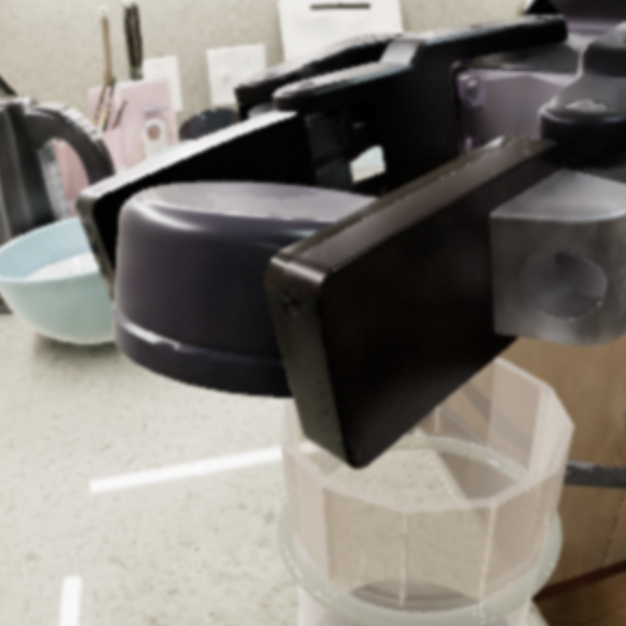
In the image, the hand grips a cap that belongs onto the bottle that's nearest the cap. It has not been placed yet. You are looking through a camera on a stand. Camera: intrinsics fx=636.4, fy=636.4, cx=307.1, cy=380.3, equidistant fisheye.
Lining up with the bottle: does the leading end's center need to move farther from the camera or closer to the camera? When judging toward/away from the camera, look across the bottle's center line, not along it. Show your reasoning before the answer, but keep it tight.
Leading end at (272, 333), bottle at (426, 413)
Gap along the axis ≈ 6.4 mm
Pushed straight on, it lands at (276, 376)
Its miss has a component of 44.2 px farther from the camera
Scale that way ≈ 4.13 px/mm
Offset = 44.2 / 4.13 = 10.7 mm
So: closer
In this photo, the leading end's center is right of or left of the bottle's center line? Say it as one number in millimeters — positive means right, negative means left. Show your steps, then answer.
Leading end at (272, 333), bottle at (426, 413)
Gap along the axis ≈ 6.4 mm
Pushed straight on, it lands at (276, 376)
Its miss has a component of 148.0 px left
Scale that way ≈ 7.88 px/mm
Offset = 148.0 / 7.88 = 18.8 mm
So: -18.8
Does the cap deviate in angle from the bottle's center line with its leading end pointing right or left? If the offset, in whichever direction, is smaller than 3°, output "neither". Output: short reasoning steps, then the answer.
Leading end at (272, 333)
10 mm back along its center line: (278, 258)
If it were straight, that would be at (264, 261)
The difference has a component of 12.2 px right
At about 8.0 px/mm, that's 12.2 / 8.0 = 1.5 mm
Its top leans asin(1.5 / 10) = 9° that way, so its leading end points left
So: left
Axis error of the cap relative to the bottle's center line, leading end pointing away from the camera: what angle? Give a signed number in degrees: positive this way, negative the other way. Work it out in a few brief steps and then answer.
Leading end at (272, 333)
10 mm back along its center line: (278, 258)
If it were straight, that would be at (264, 261)
The difference has a component of 3.4 px farther from the camera
At about 2.76 px/mm, that's 3.4 / 2.76 = 1.2 mm
Its top leans asin(1.2 / 10) = 7° that way, so its leading end points closer to the camera
So: -7
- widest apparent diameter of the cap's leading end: 318 px
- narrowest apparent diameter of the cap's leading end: 109 px
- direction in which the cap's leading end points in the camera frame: [-0.09, 0.91, 0.40]
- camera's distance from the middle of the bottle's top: 7.7 cm
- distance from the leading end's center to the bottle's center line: 21.6 mm
